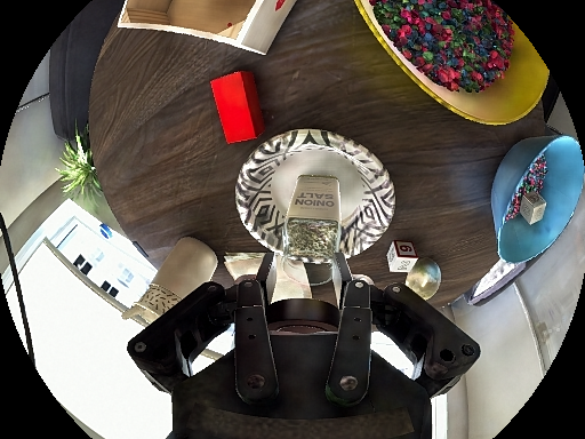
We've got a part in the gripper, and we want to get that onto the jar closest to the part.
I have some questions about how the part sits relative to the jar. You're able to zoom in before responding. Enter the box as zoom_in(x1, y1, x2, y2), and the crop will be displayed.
zoom_in(230, 220, 360, 350)
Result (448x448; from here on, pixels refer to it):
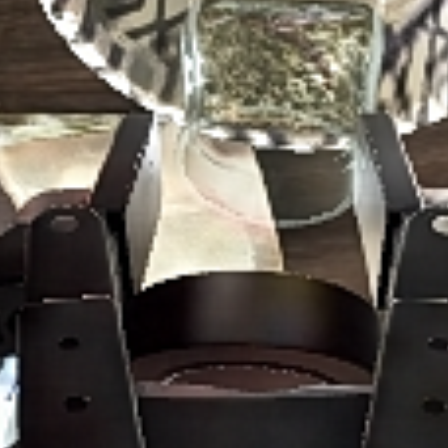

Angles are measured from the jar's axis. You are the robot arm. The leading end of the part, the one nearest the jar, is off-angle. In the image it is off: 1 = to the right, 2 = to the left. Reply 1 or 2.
2

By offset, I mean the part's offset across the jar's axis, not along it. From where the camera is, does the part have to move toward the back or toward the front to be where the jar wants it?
front
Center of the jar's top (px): (269, 172)
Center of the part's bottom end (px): (250, 330)
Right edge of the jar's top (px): (367, 184)
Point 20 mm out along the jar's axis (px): (257, 259)
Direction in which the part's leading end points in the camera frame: [0.07, -0.62, 0.78]
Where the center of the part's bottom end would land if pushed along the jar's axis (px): (272, 180)
